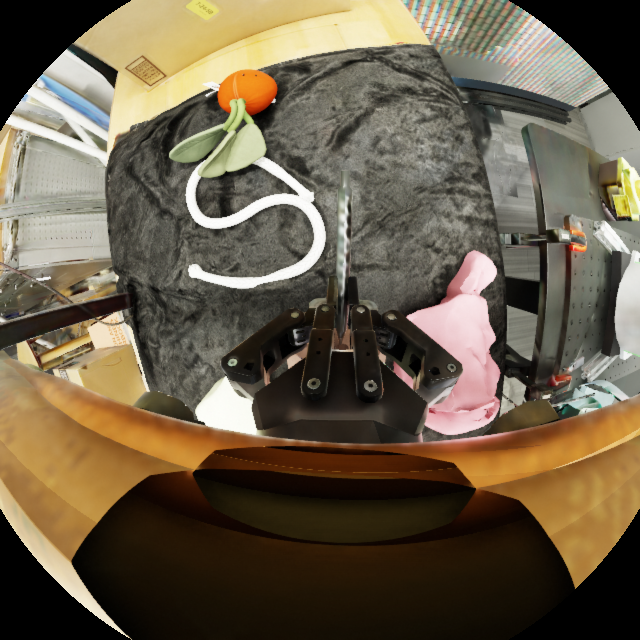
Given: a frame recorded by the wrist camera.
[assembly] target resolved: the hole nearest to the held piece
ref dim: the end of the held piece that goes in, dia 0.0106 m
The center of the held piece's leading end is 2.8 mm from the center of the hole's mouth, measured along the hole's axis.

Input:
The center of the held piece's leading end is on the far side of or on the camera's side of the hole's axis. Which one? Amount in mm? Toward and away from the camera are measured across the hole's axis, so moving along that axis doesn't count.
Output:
1.9 mm to the far side
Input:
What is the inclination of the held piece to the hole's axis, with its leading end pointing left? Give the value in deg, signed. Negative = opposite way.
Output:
1
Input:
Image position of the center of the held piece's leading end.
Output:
[340, 344]
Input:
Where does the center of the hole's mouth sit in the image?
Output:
[342, 348]
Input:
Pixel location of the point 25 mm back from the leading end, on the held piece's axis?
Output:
[341, 321]
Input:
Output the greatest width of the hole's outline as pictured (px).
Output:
13
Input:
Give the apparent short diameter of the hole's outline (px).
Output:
9
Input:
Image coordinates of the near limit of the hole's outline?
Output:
[341, 352]
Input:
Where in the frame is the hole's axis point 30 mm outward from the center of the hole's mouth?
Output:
[342, 321]
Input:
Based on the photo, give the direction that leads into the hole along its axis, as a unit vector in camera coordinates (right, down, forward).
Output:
[0.04, 0.81, 0.58]
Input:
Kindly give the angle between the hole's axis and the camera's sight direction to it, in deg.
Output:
48
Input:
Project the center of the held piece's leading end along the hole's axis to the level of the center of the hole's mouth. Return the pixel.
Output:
[340, 346]
